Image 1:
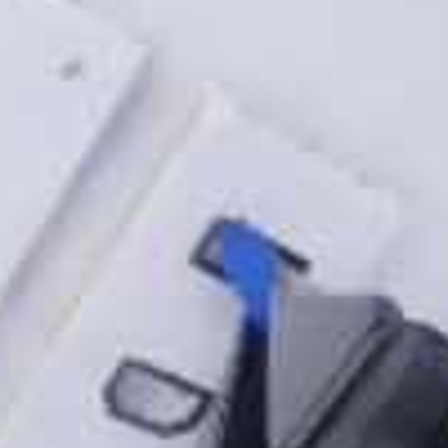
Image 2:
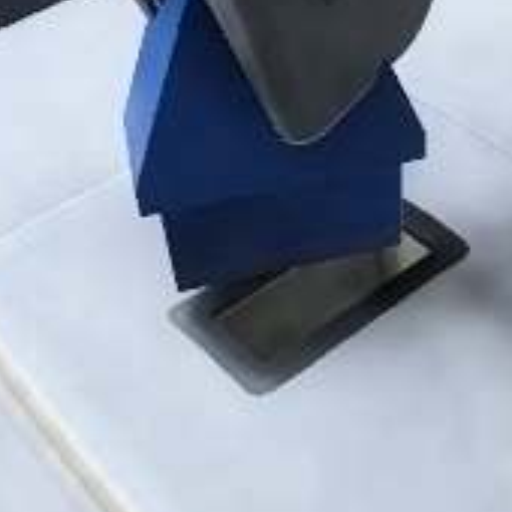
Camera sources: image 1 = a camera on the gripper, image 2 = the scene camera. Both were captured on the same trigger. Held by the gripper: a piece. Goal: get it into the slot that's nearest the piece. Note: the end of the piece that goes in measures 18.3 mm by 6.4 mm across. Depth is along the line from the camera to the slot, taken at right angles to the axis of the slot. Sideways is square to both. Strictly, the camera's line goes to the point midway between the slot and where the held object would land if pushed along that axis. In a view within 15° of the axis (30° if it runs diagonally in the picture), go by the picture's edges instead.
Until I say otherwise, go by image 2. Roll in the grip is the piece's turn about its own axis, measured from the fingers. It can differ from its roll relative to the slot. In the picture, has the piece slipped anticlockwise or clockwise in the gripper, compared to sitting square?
clockwise
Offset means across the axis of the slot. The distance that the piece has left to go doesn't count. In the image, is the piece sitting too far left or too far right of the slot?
Left
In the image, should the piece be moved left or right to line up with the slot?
Right
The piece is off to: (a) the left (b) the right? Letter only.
a
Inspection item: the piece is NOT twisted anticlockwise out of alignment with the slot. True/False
True
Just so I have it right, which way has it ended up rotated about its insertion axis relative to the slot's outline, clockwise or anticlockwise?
Clockwise
